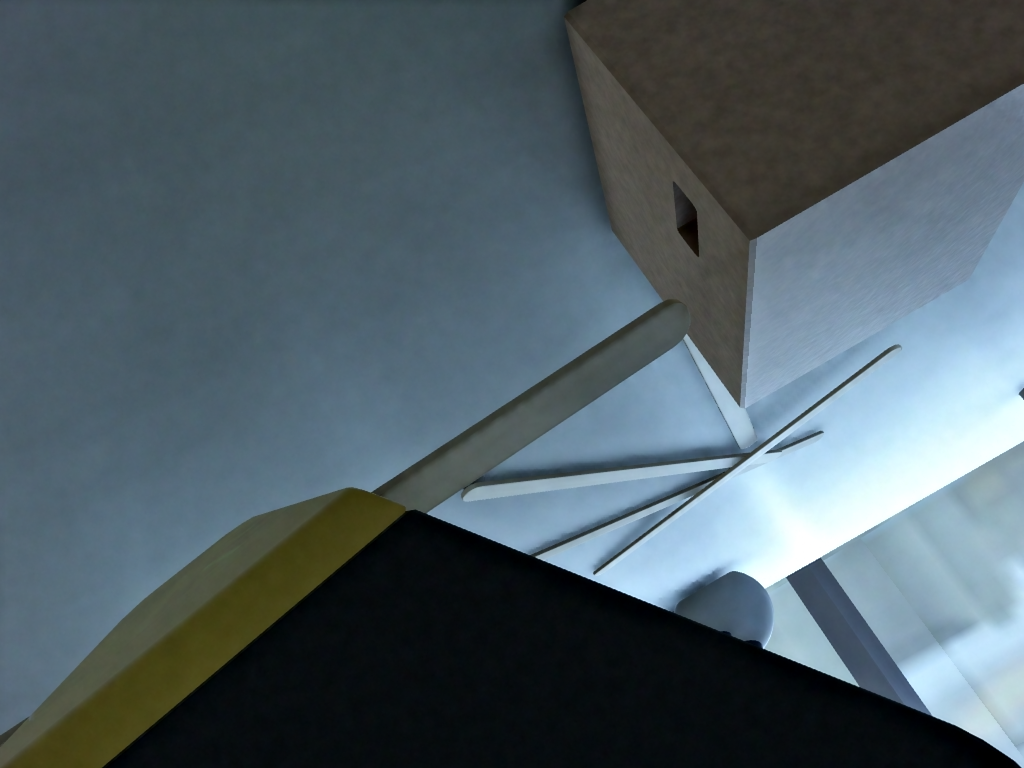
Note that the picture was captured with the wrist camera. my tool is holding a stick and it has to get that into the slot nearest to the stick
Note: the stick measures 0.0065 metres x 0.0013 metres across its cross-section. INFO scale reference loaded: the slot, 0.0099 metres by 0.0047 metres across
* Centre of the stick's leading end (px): [687, 311]
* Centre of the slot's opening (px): [686, 220]
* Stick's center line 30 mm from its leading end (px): [476, 451]
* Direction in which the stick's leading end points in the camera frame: [0.82, -0.54, 0.18]
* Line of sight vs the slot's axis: 75°
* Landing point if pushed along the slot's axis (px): [711, 298]
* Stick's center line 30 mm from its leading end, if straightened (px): [468, 438]
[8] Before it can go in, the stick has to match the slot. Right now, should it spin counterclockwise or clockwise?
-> clockwise
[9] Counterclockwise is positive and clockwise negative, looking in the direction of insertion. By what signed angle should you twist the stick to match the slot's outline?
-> -21°
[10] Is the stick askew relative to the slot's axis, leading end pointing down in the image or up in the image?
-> Up
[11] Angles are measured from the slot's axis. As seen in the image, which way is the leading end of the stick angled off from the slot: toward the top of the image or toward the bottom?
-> top
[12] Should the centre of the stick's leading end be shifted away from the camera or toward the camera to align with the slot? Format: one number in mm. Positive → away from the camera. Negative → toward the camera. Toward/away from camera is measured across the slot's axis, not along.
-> -7.3
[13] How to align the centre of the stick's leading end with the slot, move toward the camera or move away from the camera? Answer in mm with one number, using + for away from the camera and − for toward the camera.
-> -7.3
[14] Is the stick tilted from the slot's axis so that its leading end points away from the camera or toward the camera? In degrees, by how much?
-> Away, 11°
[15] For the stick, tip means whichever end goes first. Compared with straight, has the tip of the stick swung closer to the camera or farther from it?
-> farther
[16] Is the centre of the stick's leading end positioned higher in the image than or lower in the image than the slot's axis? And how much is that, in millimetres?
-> Lower, 9.0 mm
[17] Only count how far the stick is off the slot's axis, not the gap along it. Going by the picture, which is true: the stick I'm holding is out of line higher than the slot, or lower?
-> lower
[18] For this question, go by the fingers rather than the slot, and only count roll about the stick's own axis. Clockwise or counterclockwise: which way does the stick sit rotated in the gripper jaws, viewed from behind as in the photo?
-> Counterclockwise
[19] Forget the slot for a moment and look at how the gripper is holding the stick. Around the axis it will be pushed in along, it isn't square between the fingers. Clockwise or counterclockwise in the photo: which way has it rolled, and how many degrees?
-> counterclockwise, 10 degrees
